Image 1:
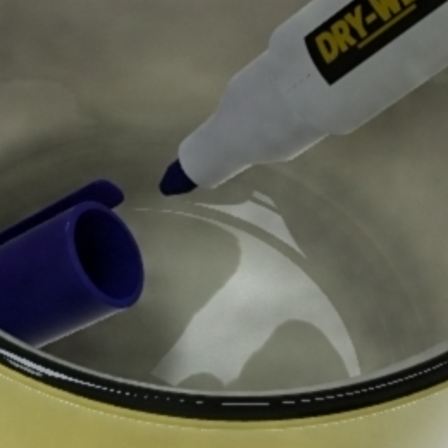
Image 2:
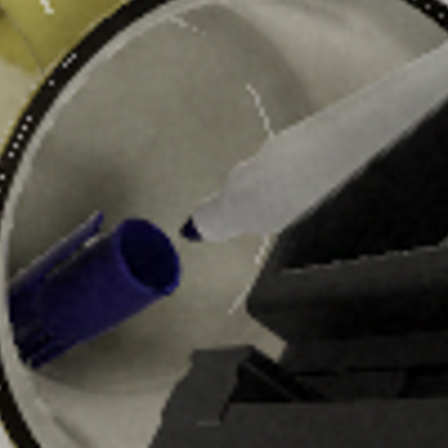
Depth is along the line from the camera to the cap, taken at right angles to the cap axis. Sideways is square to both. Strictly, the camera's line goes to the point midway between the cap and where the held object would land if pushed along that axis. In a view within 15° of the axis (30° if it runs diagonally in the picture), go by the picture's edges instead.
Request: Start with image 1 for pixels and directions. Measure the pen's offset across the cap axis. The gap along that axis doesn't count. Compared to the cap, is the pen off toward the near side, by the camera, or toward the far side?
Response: Toward the near side, 1 mm.
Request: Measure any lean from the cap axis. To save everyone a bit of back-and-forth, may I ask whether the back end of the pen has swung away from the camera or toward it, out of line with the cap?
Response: Toward
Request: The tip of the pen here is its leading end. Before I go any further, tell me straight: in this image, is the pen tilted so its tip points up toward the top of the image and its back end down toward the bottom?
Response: No
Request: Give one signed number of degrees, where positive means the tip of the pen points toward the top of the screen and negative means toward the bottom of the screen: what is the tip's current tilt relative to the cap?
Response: -7
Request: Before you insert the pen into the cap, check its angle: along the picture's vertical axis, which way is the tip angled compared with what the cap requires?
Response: Down
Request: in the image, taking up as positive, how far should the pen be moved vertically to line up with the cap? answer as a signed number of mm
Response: -4 mm
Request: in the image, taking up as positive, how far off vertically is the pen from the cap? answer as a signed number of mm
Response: +4 mm
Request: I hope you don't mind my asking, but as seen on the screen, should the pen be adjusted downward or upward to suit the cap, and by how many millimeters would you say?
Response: Downward, 4 mm
